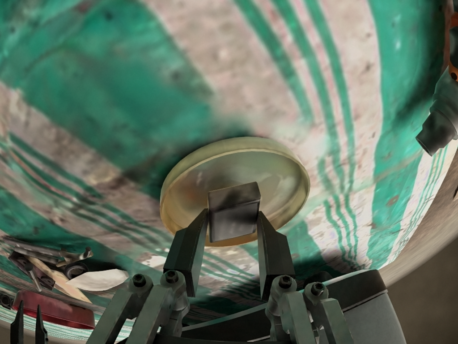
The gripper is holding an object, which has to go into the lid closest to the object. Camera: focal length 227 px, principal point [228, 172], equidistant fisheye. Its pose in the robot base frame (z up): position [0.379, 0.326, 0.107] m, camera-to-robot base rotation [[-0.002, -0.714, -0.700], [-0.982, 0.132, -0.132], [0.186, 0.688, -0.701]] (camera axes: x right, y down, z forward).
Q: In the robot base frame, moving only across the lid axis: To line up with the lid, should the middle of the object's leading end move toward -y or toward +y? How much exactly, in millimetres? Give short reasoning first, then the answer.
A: Move to the right ≈ 5.2 mm, along [0.16, -0.99, 0.00]
Move away from the viewer ≈ 12.6 mm, along [-0.99, -0.16, 0.00]
y: 5.2 × -0.99 + 12.6 × -0.16 = -7.2 mm
Answer: -y, 7.2 mm
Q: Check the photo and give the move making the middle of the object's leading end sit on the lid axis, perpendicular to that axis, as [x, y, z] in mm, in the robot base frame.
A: [-11.6, -7.2, 0.0]
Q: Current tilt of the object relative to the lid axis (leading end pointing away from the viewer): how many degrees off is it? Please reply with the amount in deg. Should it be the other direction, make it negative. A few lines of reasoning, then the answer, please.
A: If it were straight, the object would be seen about 54° from end-on
It's seen about 54° from end-on
Its tail end leans 54 - 54 = 0°
Answer: 0
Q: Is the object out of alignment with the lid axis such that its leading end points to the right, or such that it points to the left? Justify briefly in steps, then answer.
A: Leading end at [229, 205]
10 mm back along its center line: [231, 217]
If it were straight, that would be at [232, 217]
The difference has a component of 0.9 px to the left
At about 1.57 px/mm, that's 0.9 / 1.57 = 0.6 mm
Its tail end leans asin(0.6 / 10) = 3° that way, so its leading end points to the right
Answer: Right
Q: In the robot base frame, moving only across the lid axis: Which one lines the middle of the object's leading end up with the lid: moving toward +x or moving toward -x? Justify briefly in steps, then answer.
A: Move to the right ≈ 5.2 mm, along [0.16, -0.99, 0.00]
Move away from the viewer ≈ 12.6 mm, along [-0.99, -0.16, 0.00]
x: 5.2 × 0.16 + 12.6 × -0.99 = -11.6 mm
Answer: -x
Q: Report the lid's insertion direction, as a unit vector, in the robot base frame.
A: [0.00, 0.00, -1.00]
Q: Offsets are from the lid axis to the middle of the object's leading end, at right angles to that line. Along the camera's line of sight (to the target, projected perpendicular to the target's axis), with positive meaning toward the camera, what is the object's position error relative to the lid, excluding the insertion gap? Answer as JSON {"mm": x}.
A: {"mm": 12.6}
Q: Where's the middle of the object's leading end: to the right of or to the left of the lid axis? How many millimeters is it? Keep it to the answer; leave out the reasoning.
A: Left, 5.2 mm
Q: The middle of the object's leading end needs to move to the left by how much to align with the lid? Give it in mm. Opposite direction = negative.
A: -5.2
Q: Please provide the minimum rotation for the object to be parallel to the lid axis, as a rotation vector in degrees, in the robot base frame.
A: [3, 1, 0]
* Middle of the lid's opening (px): [238, 210]
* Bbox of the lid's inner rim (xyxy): [162, 151, 308, 246]
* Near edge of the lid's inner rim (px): [225, 154]
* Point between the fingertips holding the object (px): [232, 213]
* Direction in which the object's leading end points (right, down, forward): [-0.13, -0.70, 0.70]
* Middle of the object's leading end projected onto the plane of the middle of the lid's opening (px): [228, 201]
